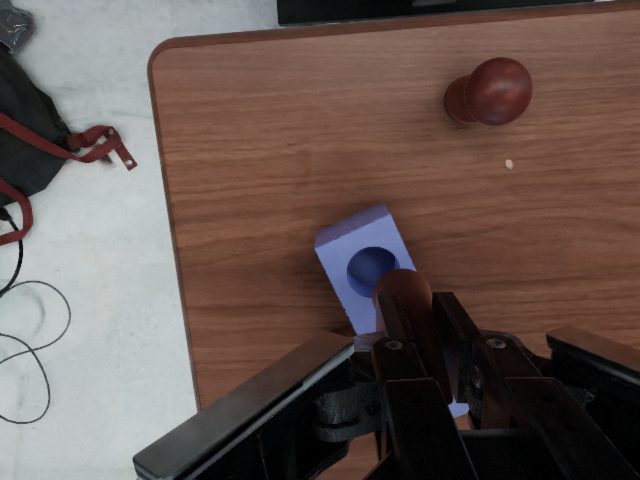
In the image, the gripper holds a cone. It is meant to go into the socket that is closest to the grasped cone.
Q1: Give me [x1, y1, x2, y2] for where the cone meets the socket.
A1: [310, 180, 550, 420]
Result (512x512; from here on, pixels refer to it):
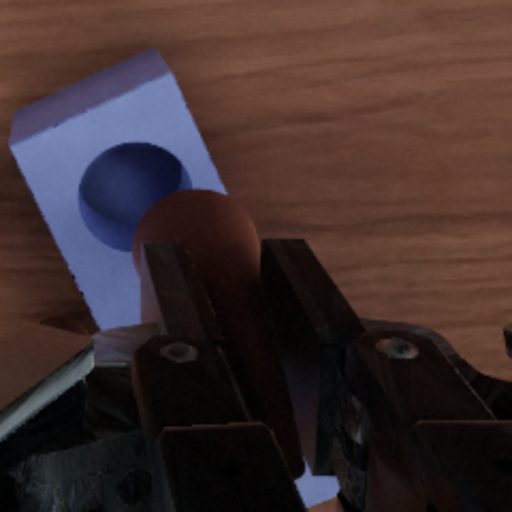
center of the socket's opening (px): (135, 197)
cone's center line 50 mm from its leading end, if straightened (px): (243, 366)
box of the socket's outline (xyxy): [78, 142, 193, 252]

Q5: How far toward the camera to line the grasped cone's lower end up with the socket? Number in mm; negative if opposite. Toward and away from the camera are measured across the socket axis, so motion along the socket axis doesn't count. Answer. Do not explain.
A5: 3.6

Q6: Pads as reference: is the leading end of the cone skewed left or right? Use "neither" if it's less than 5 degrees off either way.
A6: neither
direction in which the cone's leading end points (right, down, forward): [0.01, -0.24, 0.97]
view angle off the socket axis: 17.9 degrees

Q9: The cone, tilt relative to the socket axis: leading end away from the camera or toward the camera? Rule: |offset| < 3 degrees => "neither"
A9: neither
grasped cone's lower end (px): (194, 248)
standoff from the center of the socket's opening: 32.0 mm
